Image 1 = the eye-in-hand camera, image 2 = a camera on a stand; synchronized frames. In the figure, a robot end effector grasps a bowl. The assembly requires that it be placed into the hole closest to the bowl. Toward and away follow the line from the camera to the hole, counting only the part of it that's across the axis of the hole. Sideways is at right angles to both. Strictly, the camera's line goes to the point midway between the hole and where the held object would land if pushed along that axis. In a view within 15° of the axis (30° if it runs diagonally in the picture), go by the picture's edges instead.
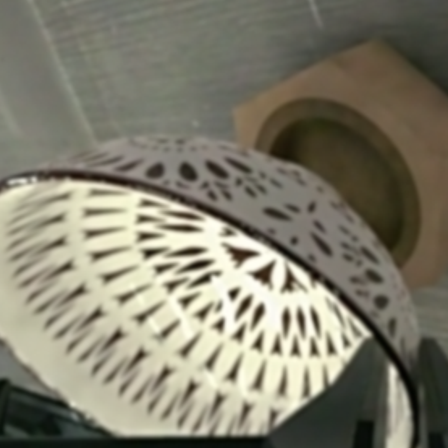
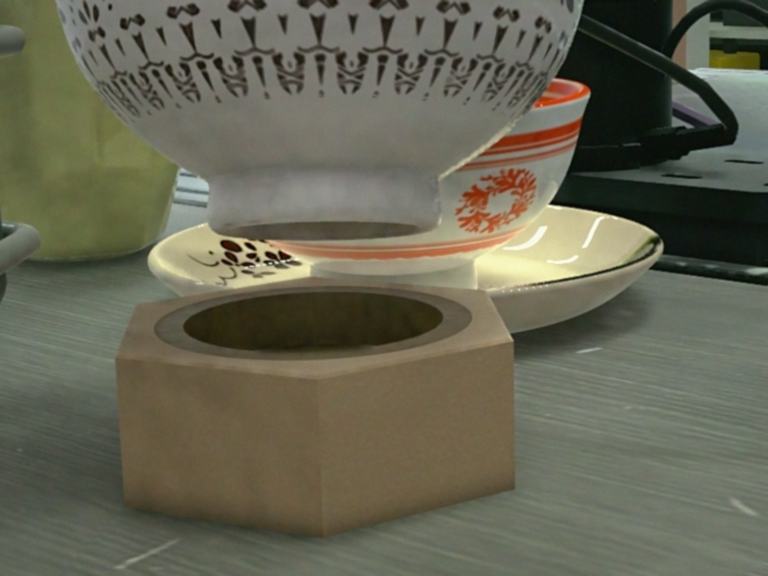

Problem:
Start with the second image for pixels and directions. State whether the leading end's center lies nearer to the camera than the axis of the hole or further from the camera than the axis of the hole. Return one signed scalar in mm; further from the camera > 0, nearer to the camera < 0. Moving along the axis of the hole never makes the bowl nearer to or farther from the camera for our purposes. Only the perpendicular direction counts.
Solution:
-3

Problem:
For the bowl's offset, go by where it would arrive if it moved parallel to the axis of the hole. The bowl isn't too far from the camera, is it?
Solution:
No, it isn't.

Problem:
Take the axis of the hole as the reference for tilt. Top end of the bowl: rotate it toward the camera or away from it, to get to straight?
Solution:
Toward

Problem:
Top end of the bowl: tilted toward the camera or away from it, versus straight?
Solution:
Away
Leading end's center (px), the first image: x=288, y=222
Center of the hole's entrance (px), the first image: x=332, y=197
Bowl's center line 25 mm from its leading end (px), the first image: x=253, y=276
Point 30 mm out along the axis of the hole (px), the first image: x=276, y=237
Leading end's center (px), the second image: x=324, y=231
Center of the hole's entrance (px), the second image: x=313, y=319
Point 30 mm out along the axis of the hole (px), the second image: x=308, y=179
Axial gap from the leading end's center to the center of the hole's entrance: 19 mm
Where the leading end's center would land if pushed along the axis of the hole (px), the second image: x=327, y=322
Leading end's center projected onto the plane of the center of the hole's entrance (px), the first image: x=322, y=197

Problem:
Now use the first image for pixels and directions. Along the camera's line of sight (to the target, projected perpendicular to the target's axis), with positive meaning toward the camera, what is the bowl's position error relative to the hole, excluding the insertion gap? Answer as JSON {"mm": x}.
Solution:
{"mm": -4}

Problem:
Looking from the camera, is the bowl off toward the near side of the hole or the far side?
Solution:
Far side
